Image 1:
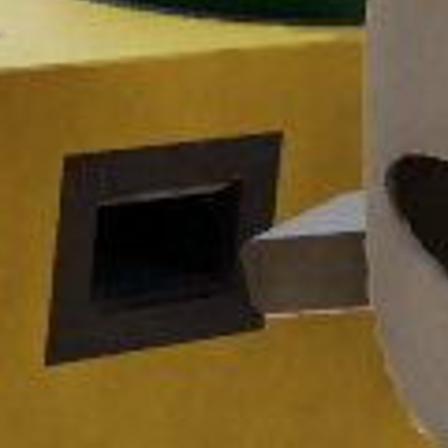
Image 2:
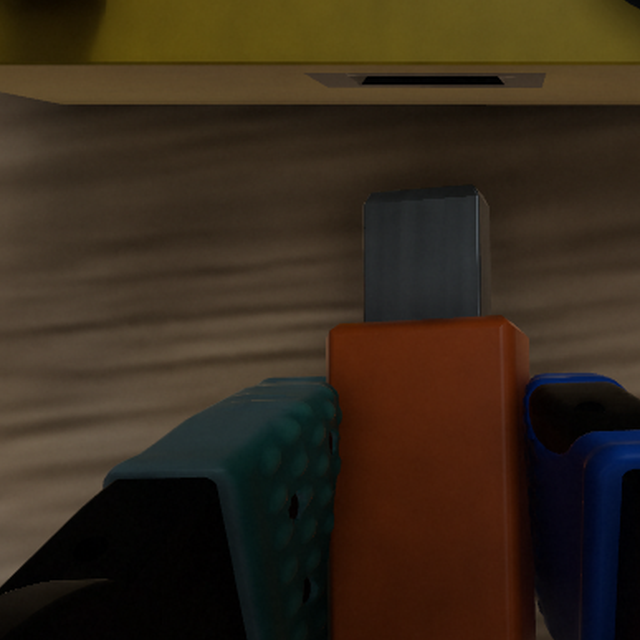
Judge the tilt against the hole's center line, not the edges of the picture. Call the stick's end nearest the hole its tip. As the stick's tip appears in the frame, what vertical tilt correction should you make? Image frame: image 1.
Tip tilted up
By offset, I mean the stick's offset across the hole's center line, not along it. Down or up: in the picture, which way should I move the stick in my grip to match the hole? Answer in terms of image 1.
down
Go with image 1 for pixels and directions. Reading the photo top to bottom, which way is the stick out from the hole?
Toward the top
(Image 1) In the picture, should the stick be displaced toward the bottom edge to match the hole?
Yes
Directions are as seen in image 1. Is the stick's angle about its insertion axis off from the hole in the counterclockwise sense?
Yes.
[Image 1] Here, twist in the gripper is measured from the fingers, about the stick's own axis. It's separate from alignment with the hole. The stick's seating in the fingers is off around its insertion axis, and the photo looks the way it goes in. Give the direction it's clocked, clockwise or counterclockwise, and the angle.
counterclockwise, 11°
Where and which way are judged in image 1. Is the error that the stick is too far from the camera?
No
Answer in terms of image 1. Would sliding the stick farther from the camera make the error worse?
No
